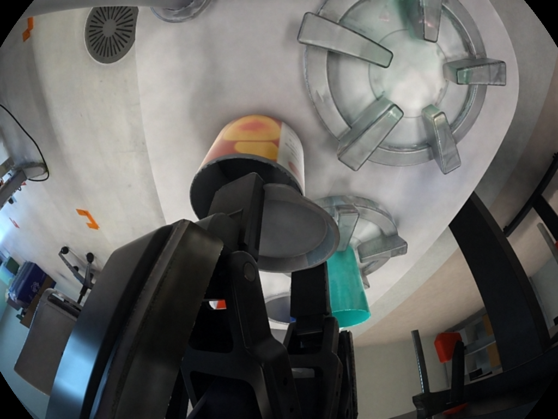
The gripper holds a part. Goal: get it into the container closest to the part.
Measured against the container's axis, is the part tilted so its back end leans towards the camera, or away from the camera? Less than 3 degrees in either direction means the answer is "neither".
Away

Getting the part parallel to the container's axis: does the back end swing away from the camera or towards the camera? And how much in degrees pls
4 degrees towards

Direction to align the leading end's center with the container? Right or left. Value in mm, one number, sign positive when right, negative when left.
-17

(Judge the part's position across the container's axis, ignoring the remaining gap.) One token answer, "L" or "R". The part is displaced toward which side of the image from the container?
R

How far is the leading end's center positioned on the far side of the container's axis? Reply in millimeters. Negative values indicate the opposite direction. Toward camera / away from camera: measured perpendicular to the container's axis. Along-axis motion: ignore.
5

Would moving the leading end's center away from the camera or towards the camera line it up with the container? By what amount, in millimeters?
5 mm towards
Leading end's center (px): (274, 228)
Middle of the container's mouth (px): (245, 208)
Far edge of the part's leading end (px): (268, 256)
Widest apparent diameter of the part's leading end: 108 px
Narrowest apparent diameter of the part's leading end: 68 px
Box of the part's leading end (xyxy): [221, 188, 329, 256]
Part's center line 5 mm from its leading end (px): (274, 236)
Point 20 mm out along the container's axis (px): (238, 237)
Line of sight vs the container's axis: 44 degrees
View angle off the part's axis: 52 degrees
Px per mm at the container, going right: 1.9
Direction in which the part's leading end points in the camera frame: [0.06, -0.73, 0.68]

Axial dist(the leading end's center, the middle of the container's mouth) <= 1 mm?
No
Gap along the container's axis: 6 mm
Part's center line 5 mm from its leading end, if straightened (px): (274, 236)
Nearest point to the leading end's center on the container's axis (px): (243, 217)
